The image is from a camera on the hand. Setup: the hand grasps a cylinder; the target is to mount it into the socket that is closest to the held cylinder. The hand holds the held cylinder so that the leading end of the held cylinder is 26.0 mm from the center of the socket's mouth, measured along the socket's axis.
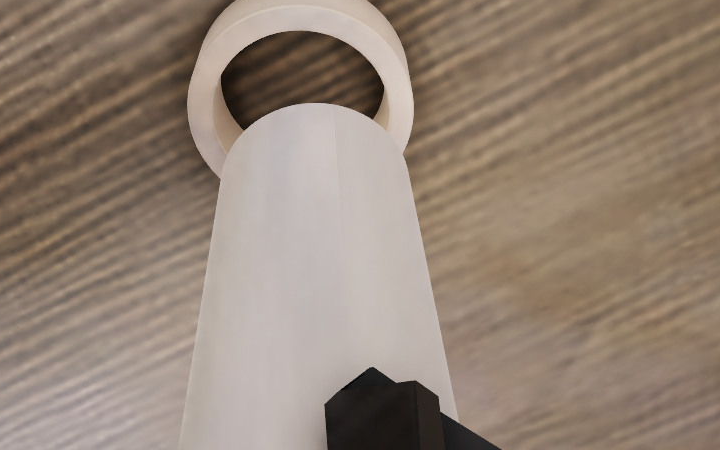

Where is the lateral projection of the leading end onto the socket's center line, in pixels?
x=295, y=189
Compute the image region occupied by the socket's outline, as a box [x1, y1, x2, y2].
[212, 31, 389, 191]
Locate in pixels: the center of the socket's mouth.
x=300, y=115
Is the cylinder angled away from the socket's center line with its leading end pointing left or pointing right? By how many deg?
left, 1°
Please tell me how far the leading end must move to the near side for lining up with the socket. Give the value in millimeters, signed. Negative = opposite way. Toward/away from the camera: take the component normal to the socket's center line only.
-0.3
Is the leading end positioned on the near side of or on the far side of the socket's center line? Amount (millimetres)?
near side, 0.3 mm
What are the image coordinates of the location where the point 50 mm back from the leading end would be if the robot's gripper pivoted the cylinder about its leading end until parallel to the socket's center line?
x=308, y=419
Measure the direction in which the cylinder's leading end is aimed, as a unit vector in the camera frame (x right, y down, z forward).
[-0.04, -0.52, 0.86]
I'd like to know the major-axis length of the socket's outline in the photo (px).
177 px
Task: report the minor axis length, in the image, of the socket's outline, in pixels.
158 px
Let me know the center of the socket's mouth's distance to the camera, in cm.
16.6 cm
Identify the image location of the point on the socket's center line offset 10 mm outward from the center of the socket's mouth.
x=299, y=141
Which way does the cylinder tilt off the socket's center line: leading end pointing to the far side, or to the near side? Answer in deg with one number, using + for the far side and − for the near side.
1
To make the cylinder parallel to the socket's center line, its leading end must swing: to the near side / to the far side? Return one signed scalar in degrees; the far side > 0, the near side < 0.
-1
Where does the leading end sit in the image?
x=315, y=188
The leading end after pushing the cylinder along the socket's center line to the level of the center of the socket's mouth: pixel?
x=317, y=114
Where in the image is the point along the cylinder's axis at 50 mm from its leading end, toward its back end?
x=319, y=415
